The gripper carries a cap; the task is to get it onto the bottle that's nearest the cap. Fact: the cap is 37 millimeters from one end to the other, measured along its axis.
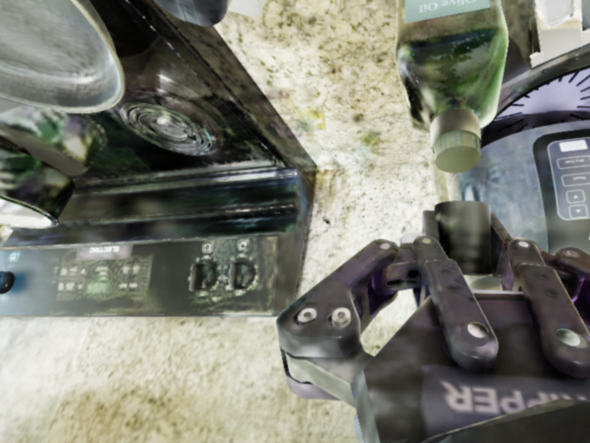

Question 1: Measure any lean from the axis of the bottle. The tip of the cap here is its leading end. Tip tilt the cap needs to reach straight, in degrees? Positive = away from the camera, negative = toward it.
+14°
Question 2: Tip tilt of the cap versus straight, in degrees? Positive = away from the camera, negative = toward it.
-14°
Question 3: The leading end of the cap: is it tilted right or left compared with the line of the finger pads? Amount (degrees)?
0°
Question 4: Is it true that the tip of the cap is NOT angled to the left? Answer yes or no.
yes
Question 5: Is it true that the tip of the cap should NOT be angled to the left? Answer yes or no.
no
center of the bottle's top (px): (457, 160)
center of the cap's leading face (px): (461, 207)
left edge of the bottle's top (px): (435, 163)
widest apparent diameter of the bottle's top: 46 px
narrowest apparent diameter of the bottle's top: 27 px
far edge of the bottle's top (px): (458, 172)
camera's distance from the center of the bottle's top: 17.6 cm
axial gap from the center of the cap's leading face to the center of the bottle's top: 31.8 mm
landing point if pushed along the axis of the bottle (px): (457, 161)
